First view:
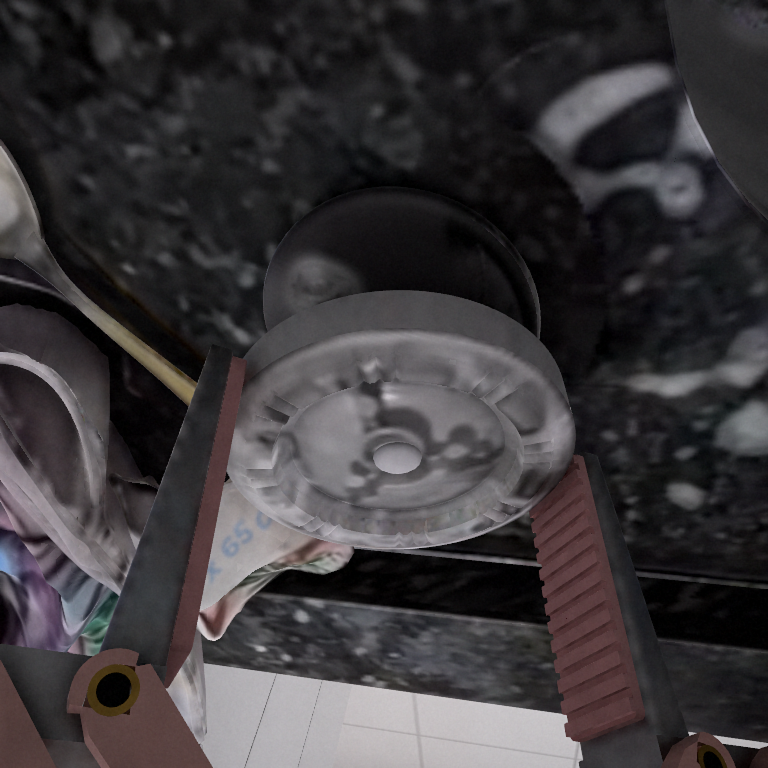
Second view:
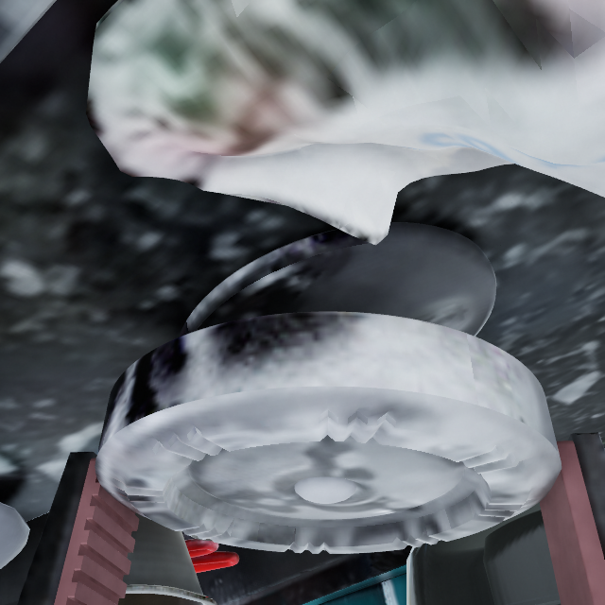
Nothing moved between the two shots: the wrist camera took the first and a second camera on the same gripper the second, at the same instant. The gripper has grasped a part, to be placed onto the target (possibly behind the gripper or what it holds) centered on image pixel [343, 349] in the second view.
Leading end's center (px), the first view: (396, 420)
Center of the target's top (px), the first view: (395, 331)
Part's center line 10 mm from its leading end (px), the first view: (397, 454)
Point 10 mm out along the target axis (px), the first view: (388, 353)
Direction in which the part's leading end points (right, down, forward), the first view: [-0.01, -0.72, 0.69]
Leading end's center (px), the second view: (324, 429)
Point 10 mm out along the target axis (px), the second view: (356, 390)
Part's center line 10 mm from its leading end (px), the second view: (325, 482)
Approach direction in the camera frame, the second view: [-0.24, -0.81, 0.54]
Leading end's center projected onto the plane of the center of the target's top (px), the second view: (299, 339)
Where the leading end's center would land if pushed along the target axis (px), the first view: (409, 372)

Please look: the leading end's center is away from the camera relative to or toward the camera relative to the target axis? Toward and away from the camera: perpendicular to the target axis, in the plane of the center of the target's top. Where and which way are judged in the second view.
Toward

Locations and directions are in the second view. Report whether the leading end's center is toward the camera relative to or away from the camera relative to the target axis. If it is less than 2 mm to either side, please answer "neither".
Toward

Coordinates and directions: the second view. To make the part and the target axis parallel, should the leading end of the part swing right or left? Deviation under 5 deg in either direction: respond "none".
Left

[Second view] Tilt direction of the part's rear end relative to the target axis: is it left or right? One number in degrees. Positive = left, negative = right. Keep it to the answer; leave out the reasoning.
+14

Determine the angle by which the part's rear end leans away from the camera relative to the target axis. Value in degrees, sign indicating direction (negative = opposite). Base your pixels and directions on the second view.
-4

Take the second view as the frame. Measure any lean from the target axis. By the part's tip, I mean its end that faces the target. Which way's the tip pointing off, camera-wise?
Away from the camera.

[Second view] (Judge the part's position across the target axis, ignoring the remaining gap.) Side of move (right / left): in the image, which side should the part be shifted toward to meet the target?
Right

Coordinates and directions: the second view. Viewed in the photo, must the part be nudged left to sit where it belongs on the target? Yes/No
No
